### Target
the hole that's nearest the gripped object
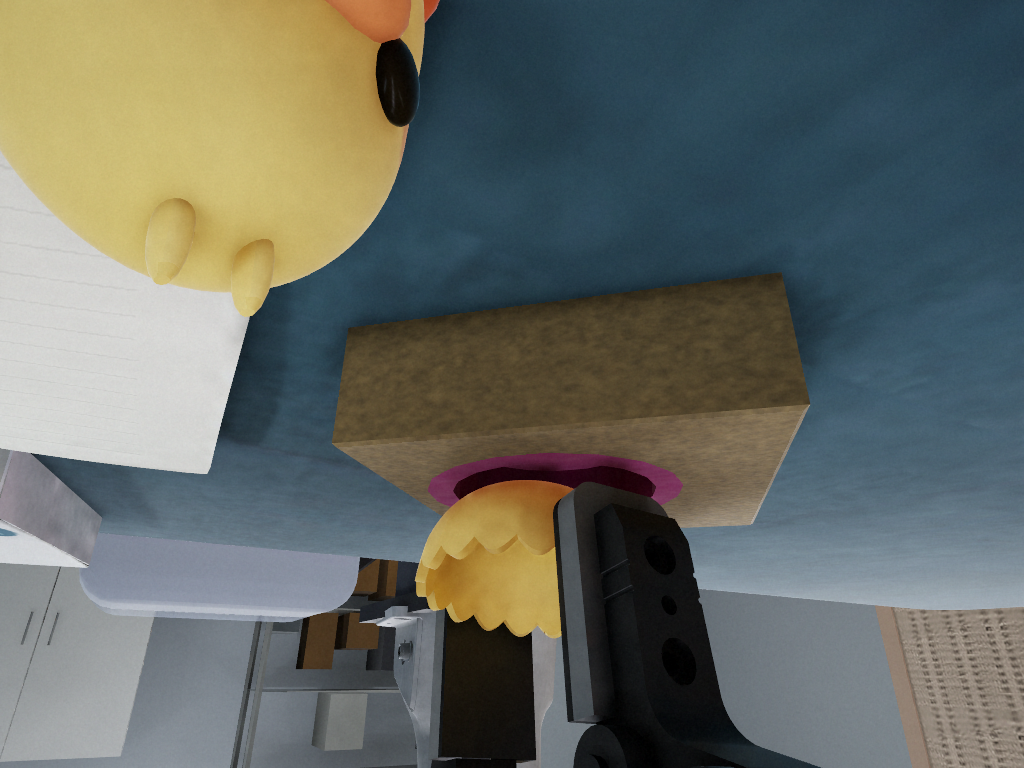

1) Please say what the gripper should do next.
Tilt the gripped object's tail end 3.3° right and 15.3° to the far side, pivoting on its leading end. Move the gripped object 4.6 mm right. Then push it straight in.
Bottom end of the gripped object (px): x=533, y=509
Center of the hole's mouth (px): x=553, y=493
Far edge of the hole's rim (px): x=552, y=516
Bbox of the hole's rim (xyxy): [454, 462, 654, 516]
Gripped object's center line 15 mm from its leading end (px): x=529, y=573
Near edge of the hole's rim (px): x=555, y=462
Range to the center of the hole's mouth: 14.0 cm
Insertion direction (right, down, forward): [0.01, -0.90, 0.43]
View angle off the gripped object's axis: 61.3°
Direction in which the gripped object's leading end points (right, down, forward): [0.08, -0.76, 0.65]
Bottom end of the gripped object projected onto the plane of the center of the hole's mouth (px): x=533, y=493
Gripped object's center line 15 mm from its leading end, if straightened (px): x=534, y=579
